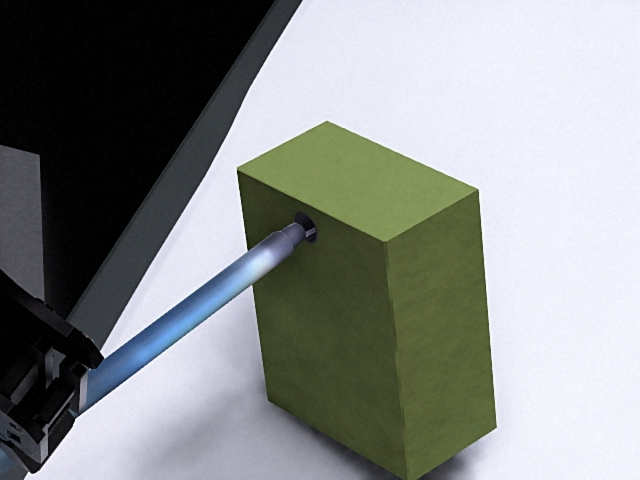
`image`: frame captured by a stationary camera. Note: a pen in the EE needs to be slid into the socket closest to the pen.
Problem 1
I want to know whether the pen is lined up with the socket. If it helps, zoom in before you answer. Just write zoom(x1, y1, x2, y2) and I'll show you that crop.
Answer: zoom(210, 160, 340, 290)
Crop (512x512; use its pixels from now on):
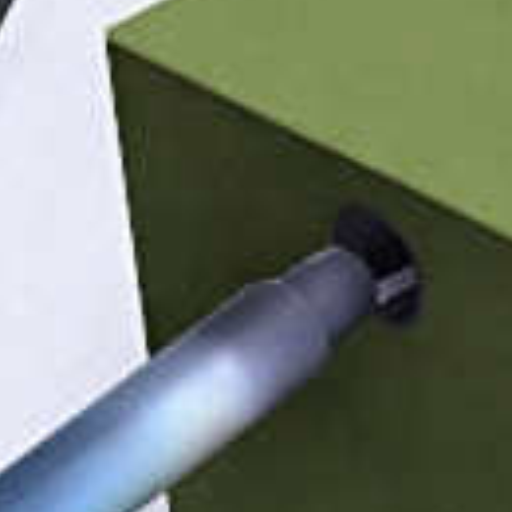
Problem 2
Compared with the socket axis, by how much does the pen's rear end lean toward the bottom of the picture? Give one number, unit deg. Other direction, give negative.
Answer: 7
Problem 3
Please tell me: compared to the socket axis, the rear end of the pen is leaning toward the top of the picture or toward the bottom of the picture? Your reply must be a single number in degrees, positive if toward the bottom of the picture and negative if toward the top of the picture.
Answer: 7
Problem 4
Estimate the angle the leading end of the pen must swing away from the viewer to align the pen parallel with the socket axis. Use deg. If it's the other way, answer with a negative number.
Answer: -2
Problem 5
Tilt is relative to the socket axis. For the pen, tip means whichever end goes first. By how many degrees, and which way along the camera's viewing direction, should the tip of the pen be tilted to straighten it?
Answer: 2° toward the camera
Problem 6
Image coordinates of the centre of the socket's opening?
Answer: (378, 266)
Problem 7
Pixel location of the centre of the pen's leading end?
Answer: (349, 279)
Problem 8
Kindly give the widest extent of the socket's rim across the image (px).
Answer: 121
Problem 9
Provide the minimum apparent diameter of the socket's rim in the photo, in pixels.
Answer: 64
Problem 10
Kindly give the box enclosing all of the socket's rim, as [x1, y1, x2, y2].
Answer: [338, 211, 418, 321]
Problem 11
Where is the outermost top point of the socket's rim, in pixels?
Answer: (348, 212)
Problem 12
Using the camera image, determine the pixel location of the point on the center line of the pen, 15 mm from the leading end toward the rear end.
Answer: (208, 386)
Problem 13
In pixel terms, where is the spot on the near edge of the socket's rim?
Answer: (406, 251)
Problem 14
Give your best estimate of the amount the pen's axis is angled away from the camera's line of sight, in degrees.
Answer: 57
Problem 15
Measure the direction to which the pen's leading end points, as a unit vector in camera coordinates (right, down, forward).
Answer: [0.66, -0.51, 0.55]
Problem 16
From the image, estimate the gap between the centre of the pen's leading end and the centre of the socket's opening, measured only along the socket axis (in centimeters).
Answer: 0.2
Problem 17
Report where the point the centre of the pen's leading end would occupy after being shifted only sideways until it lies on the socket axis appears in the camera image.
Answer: (354, 280)
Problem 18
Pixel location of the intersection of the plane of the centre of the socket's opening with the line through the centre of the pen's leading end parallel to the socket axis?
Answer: (373, 266)
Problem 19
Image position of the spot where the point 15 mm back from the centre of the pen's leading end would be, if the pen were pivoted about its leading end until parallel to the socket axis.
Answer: (191, 366)
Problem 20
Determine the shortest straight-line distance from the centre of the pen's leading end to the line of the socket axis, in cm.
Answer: 0.1
